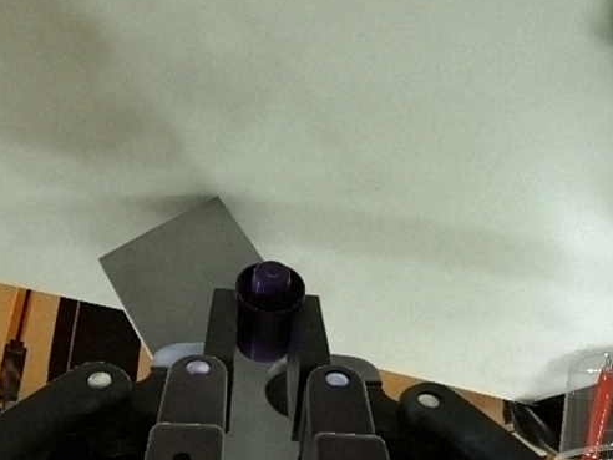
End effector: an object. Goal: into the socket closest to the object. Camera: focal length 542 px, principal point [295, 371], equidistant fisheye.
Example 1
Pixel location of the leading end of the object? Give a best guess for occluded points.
[263, 340]
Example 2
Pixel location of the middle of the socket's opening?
[296, 386]
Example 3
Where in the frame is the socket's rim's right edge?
[327, 393]
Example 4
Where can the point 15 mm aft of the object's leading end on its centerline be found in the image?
[267, 308]
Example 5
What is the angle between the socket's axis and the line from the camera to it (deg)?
16
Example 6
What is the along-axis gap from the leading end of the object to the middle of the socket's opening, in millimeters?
31.1
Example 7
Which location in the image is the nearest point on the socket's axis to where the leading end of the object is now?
[305, 359]
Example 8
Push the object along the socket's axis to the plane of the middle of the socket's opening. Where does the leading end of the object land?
[260, 371]
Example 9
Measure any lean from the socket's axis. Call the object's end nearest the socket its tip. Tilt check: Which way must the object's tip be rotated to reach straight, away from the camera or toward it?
The tip must be rotated 17° away from the camera.
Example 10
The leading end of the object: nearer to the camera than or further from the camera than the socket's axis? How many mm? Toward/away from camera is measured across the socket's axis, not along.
2.9 mm further
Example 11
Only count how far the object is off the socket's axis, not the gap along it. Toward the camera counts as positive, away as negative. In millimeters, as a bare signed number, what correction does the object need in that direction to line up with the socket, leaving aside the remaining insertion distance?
2.9
